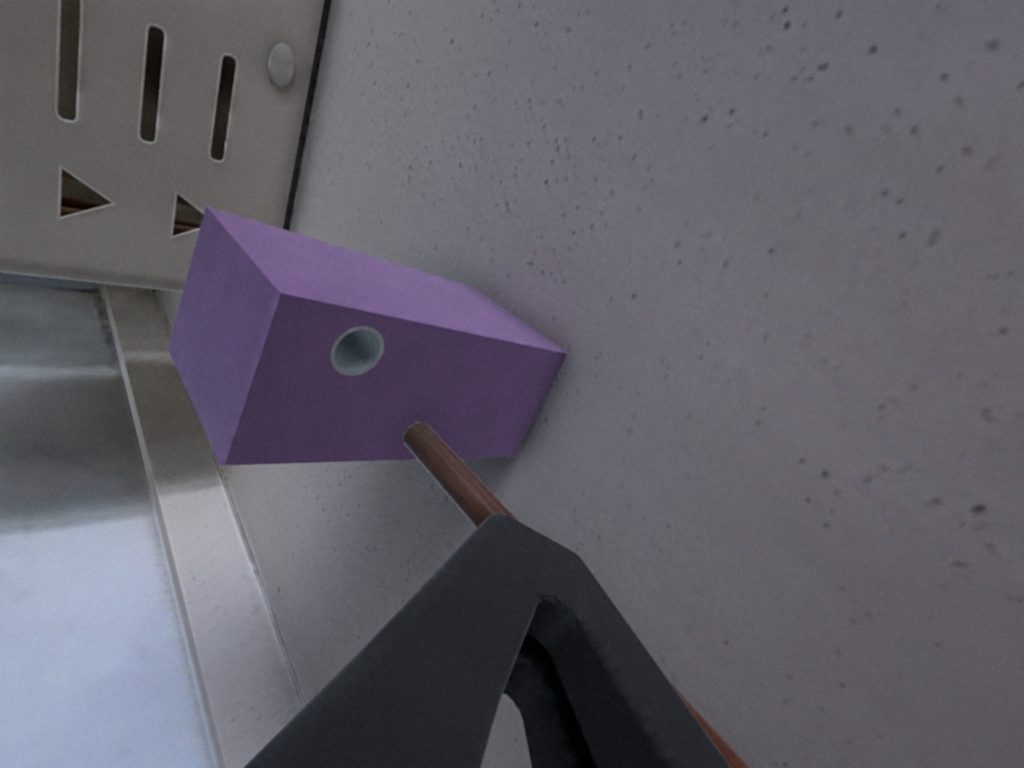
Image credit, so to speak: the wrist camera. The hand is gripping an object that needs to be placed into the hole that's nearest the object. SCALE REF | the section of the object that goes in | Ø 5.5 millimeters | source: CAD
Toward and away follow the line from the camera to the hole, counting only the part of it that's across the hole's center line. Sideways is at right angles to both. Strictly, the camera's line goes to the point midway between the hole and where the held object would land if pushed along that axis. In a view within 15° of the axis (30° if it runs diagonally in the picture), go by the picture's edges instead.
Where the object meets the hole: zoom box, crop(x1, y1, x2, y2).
crop(270, 280, 530, 540)
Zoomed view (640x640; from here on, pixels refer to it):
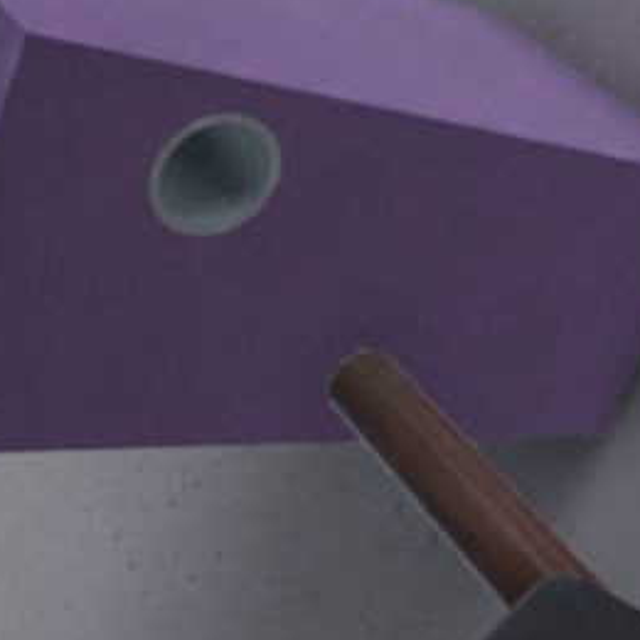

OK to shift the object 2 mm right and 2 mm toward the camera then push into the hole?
Not yet. Tilt the object's back end 14 degrees toward the camera, pivoting on its leading end. Then make that move, and guide it straight in.

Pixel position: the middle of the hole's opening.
(216, 175)

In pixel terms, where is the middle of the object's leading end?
(351, 370)

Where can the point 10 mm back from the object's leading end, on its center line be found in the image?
(447, 476)

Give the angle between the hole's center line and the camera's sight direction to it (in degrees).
38 degrees

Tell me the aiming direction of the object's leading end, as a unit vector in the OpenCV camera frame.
[-0.67, -0.63, 0.40]

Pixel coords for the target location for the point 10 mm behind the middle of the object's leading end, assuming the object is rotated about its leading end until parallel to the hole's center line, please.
(433, 462)

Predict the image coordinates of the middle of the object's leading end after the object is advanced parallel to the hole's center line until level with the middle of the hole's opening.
(211, 211)

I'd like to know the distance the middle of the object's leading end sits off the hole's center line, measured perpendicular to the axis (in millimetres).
3 mm

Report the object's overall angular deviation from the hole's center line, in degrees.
14 degrees
